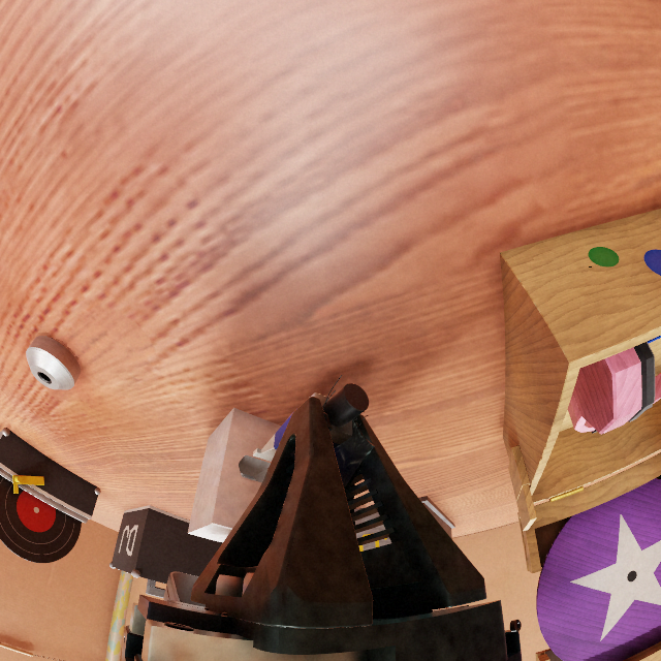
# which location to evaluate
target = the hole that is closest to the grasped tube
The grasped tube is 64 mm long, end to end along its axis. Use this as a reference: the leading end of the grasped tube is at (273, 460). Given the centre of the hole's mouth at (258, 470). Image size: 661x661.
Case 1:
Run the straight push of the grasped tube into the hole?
Not yet. Move the grasped tube 1.9 mm right and 2.1 mm up in the image. Then guide it straight in.
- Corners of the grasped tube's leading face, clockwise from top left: (253, 451), (294, 464), (294, 468), (252, 455)
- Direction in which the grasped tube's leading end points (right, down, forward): [-0.56, 0.61, 0.56]
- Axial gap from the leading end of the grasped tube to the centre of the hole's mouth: 22.6 mm
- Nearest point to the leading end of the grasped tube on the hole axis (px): (277, 457)
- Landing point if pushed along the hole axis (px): (254, 473)
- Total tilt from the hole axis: 1°
